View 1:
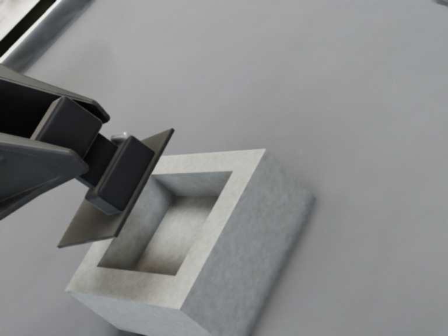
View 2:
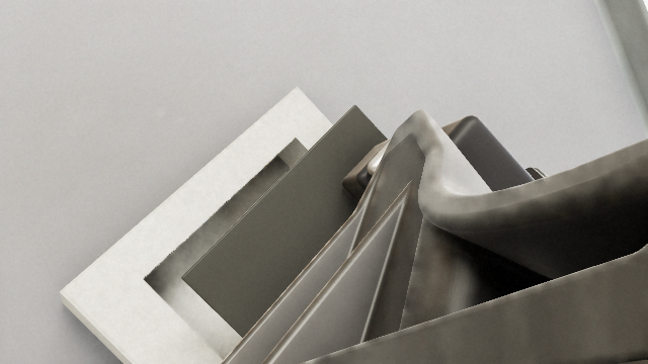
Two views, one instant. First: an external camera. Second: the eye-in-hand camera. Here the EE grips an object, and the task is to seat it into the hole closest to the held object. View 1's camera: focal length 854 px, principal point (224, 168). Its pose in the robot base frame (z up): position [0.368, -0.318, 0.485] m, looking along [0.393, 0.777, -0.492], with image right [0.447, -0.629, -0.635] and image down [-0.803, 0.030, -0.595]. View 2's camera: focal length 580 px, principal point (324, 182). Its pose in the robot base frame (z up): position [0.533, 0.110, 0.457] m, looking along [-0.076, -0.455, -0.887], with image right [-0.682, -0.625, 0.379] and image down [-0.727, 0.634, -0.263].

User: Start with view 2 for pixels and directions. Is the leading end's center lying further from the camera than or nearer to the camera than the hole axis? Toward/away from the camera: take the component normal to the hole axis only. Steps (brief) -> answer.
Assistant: View 2: leading end at (344, 259), hole at (288, 267)
View 1: leading end at (115, 191), hole at (162, 220)
Let g be the gap along the axis, d the offset away from view 2's camera, and s the offset downward in view 2
s ≈ 3.8 mm
In view 2 it looks 15.8 mm out along the axis: 0.35 g + 0.94 d - 0.03 s = 15.8
In view 1 it looks 27.0 mm out along the axis: 0.88 g - 0.48 d + 0.04 s = 27.0
Solving: g = 33.0 mm, d = 4.6 mm
So: Further
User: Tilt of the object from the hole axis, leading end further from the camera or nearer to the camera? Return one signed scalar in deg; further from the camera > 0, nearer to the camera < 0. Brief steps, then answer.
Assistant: Leading end at (344, 259)
10 mm back along its center line: (356, 259)
If it were straight, that would be at (359, 254)
The difference has a component of 4.4 px nearer to the camera
At about 3.24 px/mm, that's 4.4 / 3.24 = 1.4 mm
Its tail end leans asin(1.4 / 10) = 8° that way, so its leading end points further from the camera
So: 8
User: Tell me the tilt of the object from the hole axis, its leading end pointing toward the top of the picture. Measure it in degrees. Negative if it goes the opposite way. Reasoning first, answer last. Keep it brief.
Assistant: Leading end at (344, 259)
10 mm back along its center line: (356, 259)
If it were straight, that would be at (359, 254)
The difference has a component of 3.8 px toward the bottom of the picture
At about 3.67 px/mm, that's 3.8 / 3.67 = 1.0 mm
Its tail end leans asin(1.0 / 10) = 6° that way, so its leading end points toward the top of the picture
So: 6
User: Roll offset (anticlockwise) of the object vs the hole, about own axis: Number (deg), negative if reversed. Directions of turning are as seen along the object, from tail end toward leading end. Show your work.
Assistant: Across its leading end, its midline runs from (259, 354) to (419, 176)
Matched to the hole, that would run from (256, 351) to (421, 178)
So it's rolled about 2° anticlockwise
So: 2
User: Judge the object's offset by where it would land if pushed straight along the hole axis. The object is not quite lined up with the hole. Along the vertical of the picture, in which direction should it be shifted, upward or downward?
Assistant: Upward
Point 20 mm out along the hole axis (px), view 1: (135, 198)
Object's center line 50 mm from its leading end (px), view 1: (31, 134)
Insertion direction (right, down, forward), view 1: [0.64, 0.60, 0.49]
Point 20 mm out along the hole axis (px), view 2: (309, 259)
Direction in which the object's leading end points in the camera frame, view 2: [-0.29, 0.13, 0.95]
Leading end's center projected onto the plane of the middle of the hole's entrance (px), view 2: (304, 273)
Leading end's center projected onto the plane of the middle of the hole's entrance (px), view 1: (160, 229)
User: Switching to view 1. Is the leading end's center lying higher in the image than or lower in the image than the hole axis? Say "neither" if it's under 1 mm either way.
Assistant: Lower
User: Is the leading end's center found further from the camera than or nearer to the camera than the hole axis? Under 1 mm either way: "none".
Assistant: Nearer
